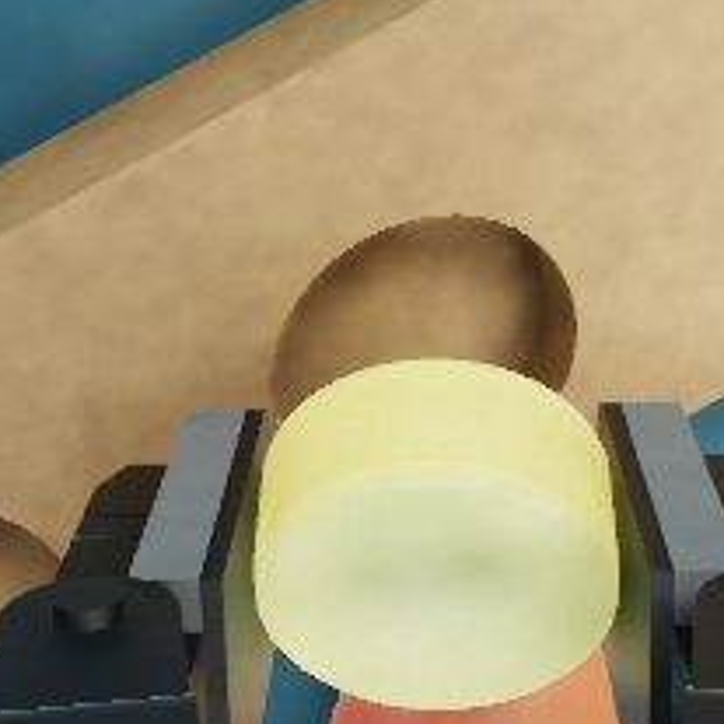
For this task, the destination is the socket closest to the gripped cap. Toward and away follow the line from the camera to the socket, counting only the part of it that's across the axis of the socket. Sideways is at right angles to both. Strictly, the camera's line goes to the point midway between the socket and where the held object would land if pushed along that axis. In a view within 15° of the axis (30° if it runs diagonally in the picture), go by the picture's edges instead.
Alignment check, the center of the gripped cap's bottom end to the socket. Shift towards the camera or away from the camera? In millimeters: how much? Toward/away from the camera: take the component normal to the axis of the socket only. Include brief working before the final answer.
Leading end at (436, 477), socket at (427, 361)
Gap along the axis ≈ 19.0 mm
Pushed straight in, it lands at (367, 368)
Its miss has a component of 27.6 px towards the camera
Scale that way ≈ 8.71 px/mm
Offset = 27.6 / 8.71 = 3.2 mm
So: 3.2 mm away

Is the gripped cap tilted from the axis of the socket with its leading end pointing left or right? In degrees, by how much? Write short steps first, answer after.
Leading end at (436, 477)
10 mm back along its center line: (435, 568)
If it were straight, that would be at (478, 544)
The difference has a component of 48.7 px left
At about 12.42 px/mm, that's 48.7 / 12.42 = 3.9 mm
Its tail end leans asin(3.9 / 10) = 23° that way, so its leading end points right
So: 23° right

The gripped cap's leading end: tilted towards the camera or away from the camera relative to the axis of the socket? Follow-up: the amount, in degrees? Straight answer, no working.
2° towards
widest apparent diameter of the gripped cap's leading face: 346 px
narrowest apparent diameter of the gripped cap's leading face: 239 px
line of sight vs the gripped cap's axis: 46°
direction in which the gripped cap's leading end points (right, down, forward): [0.03, -0.65, 0.76]
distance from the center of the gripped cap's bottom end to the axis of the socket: 5.9 mm
